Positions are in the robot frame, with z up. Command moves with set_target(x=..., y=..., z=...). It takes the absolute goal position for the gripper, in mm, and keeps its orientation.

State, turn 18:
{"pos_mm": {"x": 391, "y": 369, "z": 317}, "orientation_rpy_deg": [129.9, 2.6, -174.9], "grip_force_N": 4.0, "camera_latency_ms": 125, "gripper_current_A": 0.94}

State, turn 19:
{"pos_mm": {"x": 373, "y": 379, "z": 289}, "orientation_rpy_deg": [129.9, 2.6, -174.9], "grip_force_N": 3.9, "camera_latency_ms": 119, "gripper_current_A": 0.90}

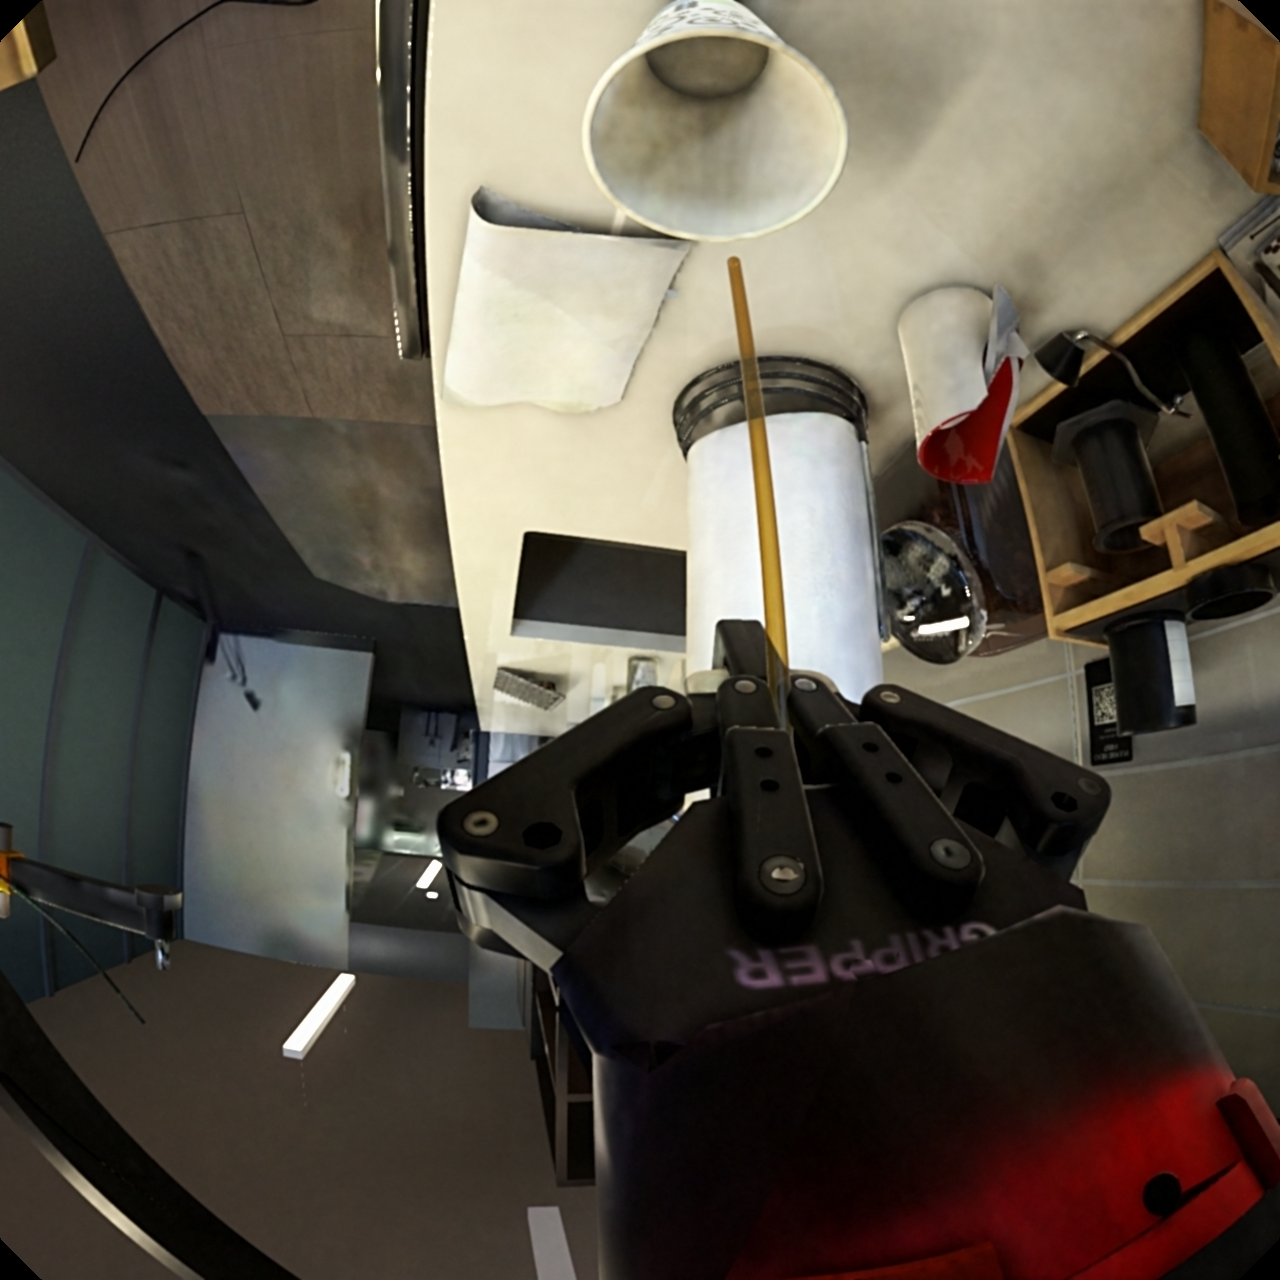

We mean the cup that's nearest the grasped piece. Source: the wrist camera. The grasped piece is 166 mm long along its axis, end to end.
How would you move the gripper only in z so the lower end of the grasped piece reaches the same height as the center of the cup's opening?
set_target(x=373, y=379, z=265)
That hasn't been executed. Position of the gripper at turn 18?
{"x": 391, "y": 369, "z": 317}
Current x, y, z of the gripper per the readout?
{"x": 373, "y": 379, "z": 289}
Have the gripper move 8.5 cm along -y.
set_target(x=373, y=294, z=289)
